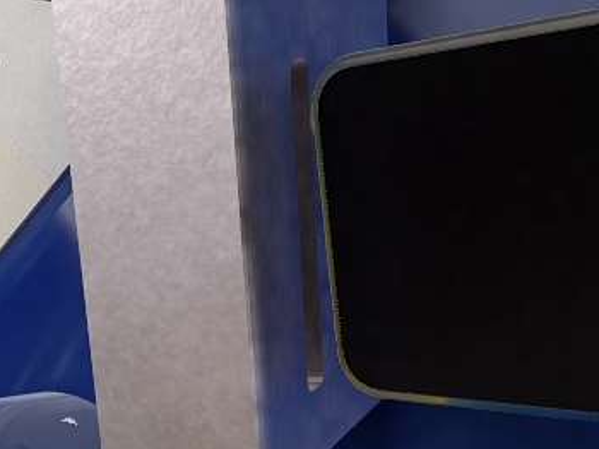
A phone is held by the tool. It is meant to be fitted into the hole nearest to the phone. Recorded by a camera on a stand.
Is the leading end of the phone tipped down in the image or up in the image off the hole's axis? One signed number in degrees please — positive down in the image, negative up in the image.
1
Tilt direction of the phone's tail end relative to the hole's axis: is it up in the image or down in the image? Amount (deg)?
Up, 1°
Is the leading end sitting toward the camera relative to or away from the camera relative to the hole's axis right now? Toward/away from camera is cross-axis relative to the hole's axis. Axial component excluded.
Toward
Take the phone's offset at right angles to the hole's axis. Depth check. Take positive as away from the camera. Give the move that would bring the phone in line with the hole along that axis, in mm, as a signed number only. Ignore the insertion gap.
+2.2
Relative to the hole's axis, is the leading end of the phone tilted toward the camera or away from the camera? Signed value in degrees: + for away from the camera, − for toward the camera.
14
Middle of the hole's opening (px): (307, 230)
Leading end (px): (332, 231)
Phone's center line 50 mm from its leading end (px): (540, 225)
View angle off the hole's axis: 69°
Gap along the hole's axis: 7.1 mm
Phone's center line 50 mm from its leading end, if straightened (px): (559, 227)
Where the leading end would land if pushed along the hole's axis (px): (304, 232)
